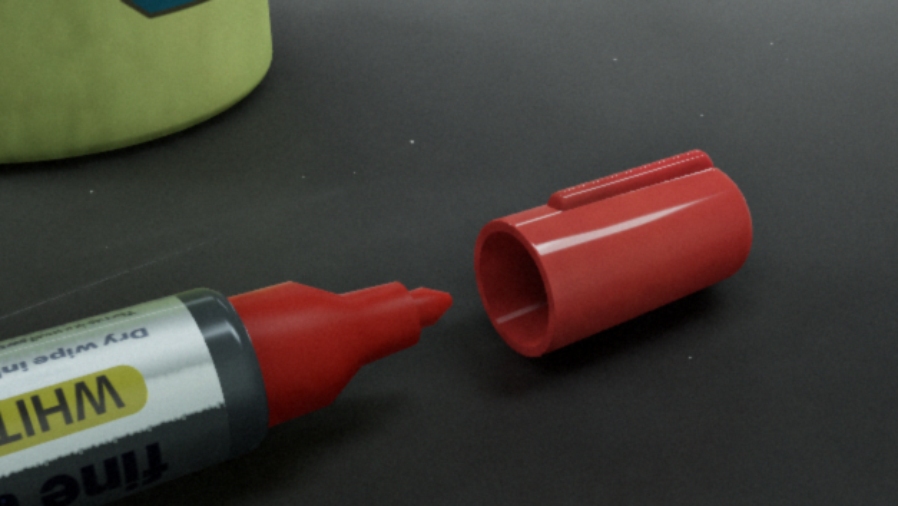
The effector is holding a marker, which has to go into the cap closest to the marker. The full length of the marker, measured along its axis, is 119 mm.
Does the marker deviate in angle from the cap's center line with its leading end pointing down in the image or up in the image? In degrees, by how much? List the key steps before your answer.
Leading end at [451, 298]
30 mm back along its center line: [201, 377]
If it were straight, that would be at [203, 384]
The difference has a component of 7.1 px up in the image
At about 9.7 px/mm, that's 7.1 / 9.7 = 0.7 mm
Its back end leans asin(0.7 / 30) = 1° that way, so its leading end points down in the image
So: down, 1°
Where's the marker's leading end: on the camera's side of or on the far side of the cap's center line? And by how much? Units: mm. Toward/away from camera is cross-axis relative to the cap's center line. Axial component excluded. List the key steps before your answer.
Leading end at [451, 298], cap at [512, 289]
Gap along the axis ≈ 9.7 mm
Pushed straight in, it lands at [519, 275]
Its miss has a component of 10.9 px towards the camera
Scale that way ≈ 4.0 px/mm
Offset = 10.9 / 4.0 = 2.7 mm
So: camera's side, 2.7 mm
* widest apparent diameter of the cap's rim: 121 px
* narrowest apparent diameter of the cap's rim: 59 px
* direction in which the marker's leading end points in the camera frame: [0.80, -0.27, 0.53]
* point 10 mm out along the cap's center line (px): [443, 313]
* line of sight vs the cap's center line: 61°
